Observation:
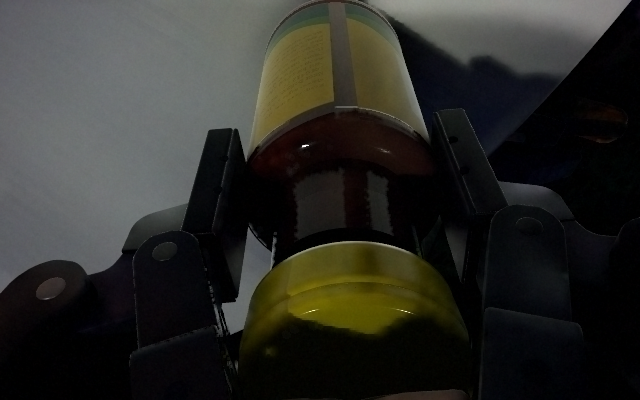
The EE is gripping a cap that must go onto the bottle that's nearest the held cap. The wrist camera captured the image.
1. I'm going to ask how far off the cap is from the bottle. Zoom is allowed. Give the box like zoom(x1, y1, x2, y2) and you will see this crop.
zoom(180, 70, 510, 400)
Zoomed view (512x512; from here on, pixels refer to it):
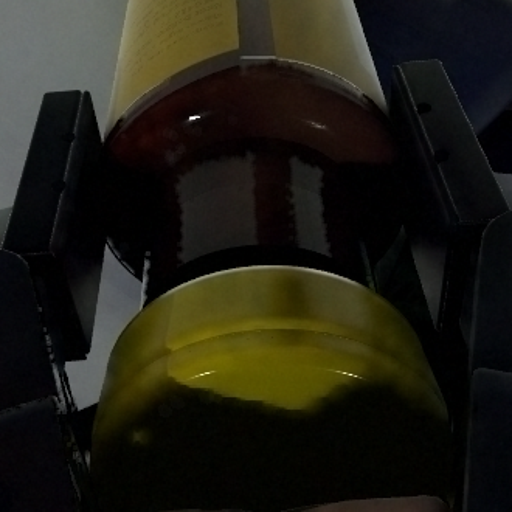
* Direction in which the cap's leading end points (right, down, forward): [0.00, -0.55, 0.83]
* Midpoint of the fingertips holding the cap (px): (243, 119)
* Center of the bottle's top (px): (259, 330)
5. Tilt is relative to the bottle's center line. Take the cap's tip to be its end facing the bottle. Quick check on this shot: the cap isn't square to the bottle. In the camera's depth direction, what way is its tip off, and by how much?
Away from the camera, 7°
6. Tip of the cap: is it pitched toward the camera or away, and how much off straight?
Away, 7°
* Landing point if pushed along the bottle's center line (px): (261, 326)
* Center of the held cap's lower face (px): (265, 390)
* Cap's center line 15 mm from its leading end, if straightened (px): (273, 507)
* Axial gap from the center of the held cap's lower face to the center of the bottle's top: 10.0 mm
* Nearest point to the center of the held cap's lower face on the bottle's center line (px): (263, 393)
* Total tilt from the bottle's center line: 7°
